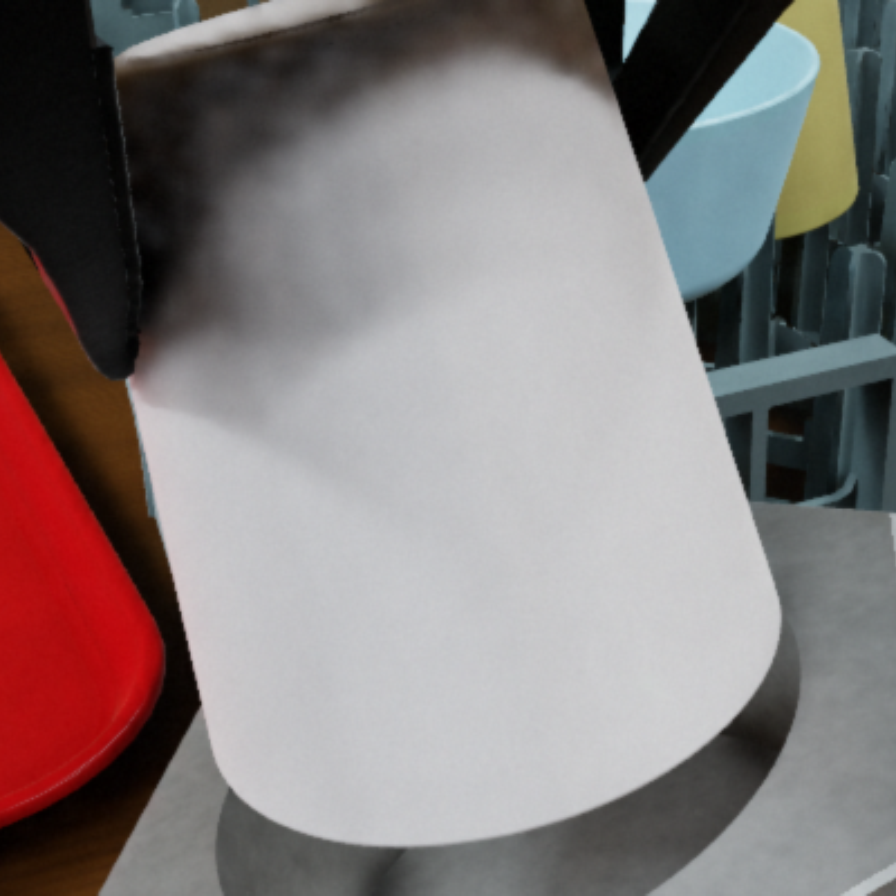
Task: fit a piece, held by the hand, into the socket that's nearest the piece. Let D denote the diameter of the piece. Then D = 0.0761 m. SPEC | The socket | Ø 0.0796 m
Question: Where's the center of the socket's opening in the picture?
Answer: [497, 726]

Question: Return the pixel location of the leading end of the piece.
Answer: [491, 653]

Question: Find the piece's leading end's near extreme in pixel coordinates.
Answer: [573, 822]

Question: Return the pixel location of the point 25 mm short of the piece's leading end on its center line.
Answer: [446, 487]

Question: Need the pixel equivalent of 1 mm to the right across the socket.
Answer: 7.7

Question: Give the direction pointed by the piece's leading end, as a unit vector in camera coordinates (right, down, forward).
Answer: [0.23, 0.89, 0.39]

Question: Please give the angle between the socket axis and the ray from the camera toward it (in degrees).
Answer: 56

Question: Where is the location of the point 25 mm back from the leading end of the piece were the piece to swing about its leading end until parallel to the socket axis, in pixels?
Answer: [420, 497]

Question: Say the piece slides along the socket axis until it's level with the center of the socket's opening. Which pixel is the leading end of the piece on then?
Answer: [508, 689]

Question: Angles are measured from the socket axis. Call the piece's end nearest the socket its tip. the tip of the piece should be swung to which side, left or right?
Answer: right

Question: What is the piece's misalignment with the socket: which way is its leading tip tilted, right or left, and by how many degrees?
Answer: Left, 8 degrees

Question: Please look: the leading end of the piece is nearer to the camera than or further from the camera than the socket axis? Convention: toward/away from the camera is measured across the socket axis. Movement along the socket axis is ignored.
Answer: further
